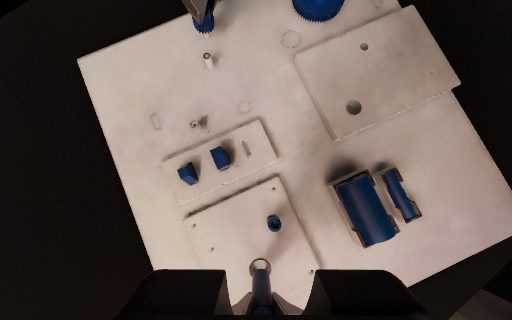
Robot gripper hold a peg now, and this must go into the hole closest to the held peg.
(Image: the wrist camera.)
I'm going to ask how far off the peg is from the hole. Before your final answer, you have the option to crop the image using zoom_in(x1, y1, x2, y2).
zoom_in(190, 210, 300, 320)
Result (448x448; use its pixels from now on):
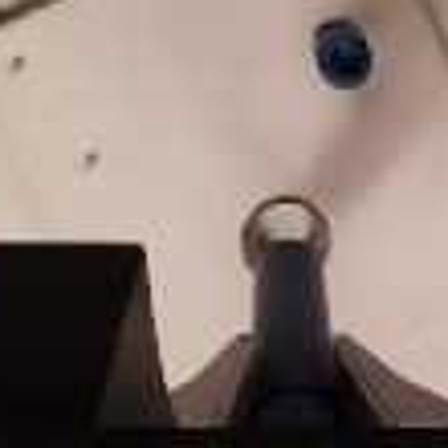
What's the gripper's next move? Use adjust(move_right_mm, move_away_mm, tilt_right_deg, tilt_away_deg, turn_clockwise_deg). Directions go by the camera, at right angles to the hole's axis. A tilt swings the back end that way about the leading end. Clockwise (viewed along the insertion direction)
adjust(-0.1, 1.9, 0, 0, 0)
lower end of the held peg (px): (288, 274)
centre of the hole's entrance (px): (287, 242)
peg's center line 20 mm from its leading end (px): (291, 329)
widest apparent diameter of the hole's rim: 80 px
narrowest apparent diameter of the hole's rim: 75 px
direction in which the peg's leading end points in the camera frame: [0.01, 0.11, 0.99]
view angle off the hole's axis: 24 degrees
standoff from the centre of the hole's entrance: 18.8 mm
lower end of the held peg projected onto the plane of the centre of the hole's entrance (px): (286, 234)
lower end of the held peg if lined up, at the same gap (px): (288, 283)
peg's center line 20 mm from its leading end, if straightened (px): (291, 328)
